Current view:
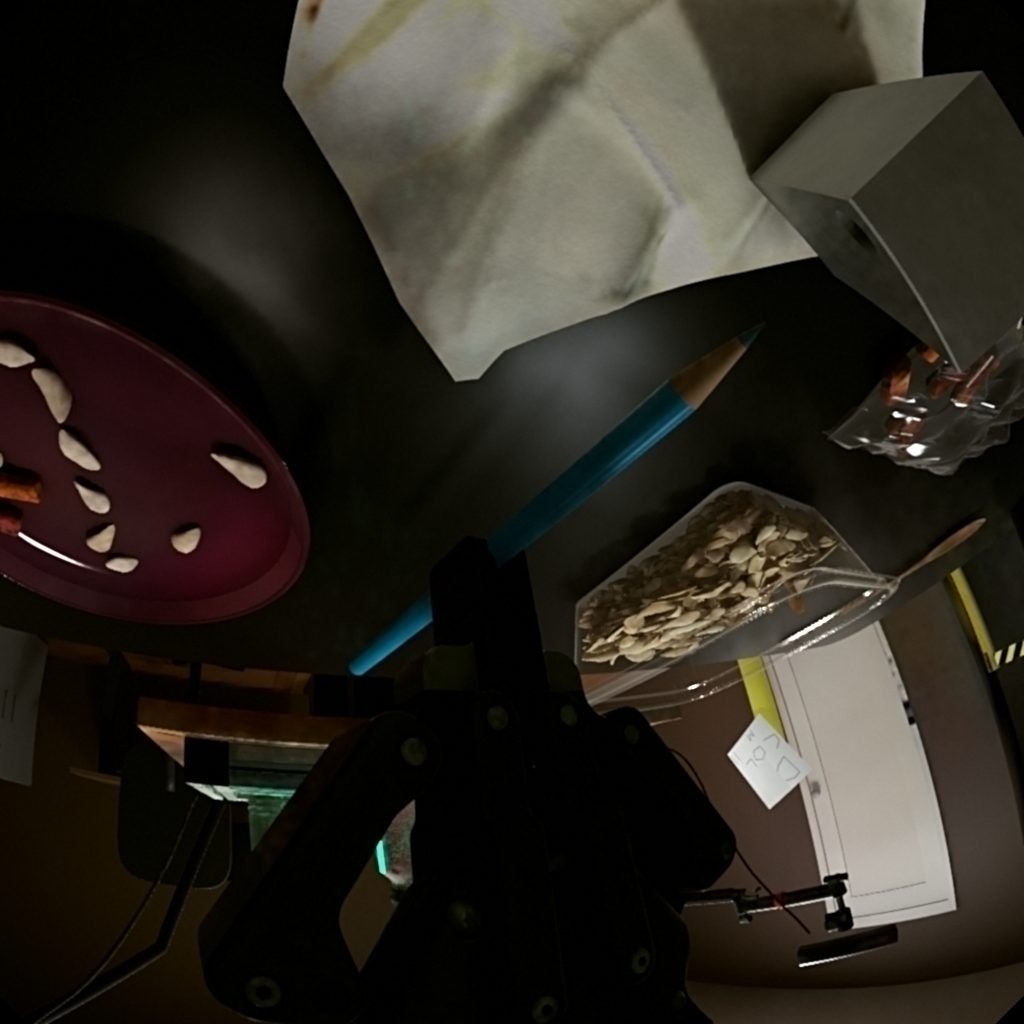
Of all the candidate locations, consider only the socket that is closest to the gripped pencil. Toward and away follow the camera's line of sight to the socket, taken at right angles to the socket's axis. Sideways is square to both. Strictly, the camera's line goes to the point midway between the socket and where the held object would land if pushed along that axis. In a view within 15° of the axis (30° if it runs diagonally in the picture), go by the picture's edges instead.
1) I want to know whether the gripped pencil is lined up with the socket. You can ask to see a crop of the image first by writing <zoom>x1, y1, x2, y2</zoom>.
<zoom>570, 150, 950, 530</zoom>
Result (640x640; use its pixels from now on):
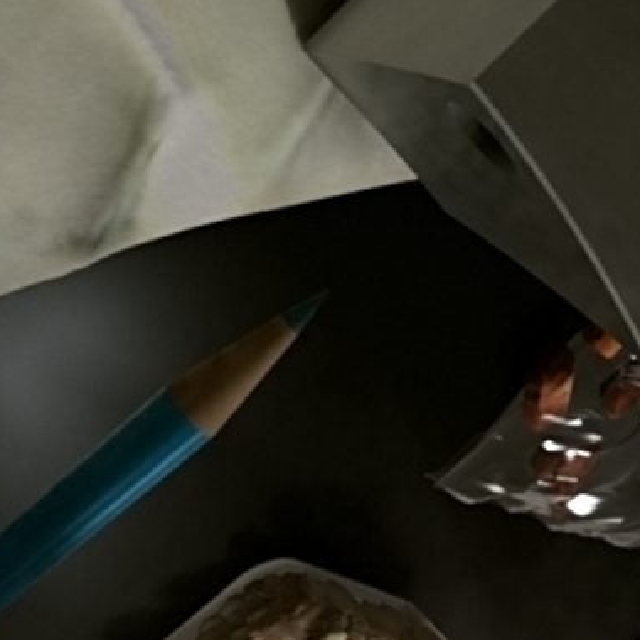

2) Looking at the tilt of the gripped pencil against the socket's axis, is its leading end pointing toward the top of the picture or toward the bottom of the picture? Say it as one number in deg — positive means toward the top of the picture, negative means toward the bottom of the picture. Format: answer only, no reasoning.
-2

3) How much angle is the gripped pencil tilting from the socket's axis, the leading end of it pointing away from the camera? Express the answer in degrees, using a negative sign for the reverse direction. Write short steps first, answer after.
If it were straight, the gripped pencil would be seen about 92° from end-on
It's seen about 91° from end-on
Its tail end leans 92 - 91 = 1° nearer to the camera, so its leading end points further from the camera
So: +1
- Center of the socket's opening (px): (483, 140)
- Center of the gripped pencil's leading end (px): (332, 287)
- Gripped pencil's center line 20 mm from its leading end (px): (190, 409)
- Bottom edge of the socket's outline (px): (517, 179)
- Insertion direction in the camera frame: [0.56, -0.54, -0.63]
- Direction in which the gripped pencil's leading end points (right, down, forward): [0.58, -0.52, -0.62]

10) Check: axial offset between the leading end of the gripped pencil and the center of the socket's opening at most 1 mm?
No
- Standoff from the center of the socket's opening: 22.7 mm
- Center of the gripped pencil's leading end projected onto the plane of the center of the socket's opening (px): (488, 140)
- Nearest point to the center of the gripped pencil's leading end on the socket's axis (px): (330, 284)
